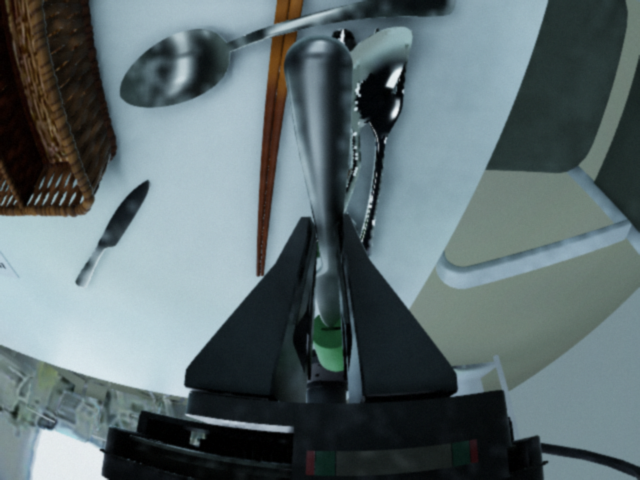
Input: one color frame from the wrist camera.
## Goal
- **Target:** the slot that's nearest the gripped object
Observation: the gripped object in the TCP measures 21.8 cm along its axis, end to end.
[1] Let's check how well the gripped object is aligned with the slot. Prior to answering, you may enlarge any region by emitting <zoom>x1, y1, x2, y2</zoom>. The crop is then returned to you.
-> <zoom>280, 260, 380, 360</zoom>
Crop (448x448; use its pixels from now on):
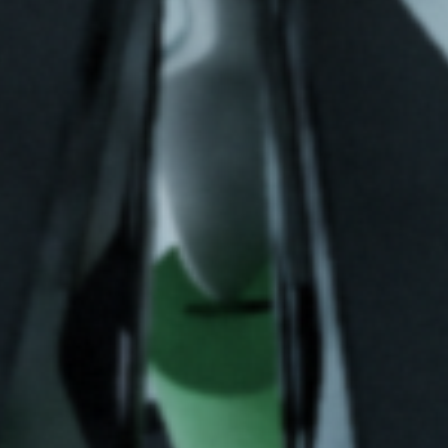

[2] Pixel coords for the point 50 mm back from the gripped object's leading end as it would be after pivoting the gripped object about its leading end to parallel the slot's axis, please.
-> (197, 141)

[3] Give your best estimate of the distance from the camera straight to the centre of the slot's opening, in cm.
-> 25.7 cm

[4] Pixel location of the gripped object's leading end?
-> (229, 299)

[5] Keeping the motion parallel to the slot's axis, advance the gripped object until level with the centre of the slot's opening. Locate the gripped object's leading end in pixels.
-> (231, 308)

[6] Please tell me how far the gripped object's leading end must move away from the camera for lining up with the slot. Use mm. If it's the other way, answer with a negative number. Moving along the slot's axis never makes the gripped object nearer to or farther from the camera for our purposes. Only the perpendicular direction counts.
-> -0.1

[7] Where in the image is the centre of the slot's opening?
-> (232, 308)

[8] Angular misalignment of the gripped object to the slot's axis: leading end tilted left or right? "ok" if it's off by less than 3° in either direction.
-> ok

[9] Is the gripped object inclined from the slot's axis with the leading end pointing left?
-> yes

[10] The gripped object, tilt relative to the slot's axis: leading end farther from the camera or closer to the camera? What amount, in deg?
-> farther, 13°

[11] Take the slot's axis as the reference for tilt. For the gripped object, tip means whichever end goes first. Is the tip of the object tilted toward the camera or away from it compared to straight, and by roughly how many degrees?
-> Away from the camera, 13°
